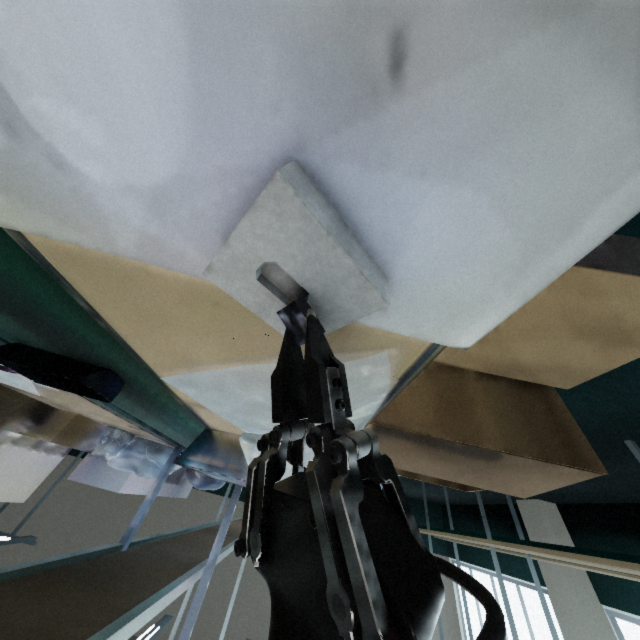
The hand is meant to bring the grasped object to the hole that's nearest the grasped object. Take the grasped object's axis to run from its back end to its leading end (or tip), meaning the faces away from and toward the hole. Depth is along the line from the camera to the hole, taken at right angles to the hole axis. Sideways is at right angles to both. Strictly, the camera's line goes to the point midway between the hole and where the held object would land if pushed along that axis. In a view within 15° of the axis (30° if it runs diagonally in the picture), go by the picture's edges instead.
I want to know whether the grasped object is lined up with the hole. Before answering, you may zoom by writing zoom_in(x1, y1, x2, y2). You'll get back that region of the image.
zoom_in(220, 180, 420, 380)
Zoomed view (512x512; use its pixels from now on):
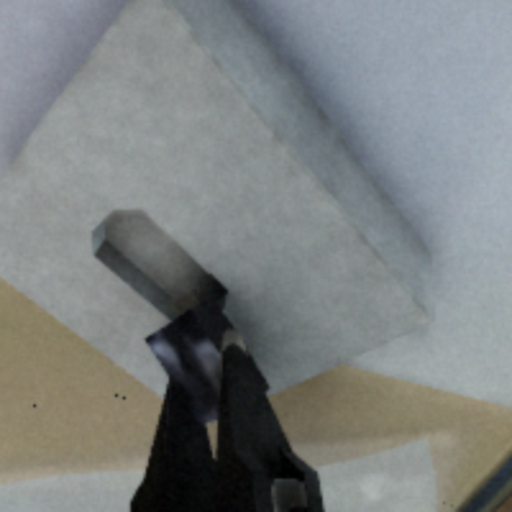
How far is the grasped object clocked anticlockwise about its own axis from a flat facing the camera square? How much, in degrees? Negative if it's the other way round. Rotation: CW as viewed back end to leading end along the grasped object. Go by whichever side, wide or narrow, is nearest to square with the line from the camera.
-7
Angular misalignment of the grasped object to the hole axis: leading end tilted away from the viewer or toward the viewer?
away
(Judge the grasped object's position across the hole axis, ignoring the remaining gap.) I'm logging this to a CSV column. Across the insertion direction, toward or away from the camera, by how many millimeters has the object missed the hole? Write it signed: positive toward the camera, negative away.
-10
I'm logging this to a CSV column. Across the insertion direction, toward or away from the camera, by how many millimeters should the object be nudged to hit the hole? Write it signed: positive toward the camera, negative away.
10
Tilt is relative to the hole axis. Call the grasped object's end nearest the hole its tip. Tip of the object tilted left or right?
Right
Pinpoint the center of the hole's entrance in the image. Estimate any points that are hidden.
x=160, y=272
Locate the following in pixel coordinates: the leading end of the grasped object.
x=224, y=349
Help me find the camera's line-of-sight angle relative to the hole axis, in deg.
42
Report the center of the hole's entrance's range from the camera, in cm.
13.2 cm
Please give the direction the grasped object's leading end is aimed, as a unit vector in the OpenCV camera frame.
[0.50, -0.42, 0.76]
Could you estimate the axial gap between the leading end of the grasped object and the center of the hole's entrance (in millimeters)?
6
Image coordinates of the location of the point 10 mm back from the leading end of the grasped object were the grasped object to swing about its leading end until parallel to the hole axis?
x=215, y=378
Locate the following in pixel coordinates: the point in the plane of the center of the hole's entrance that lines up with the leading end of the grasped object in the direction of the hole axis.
x=230, y=332
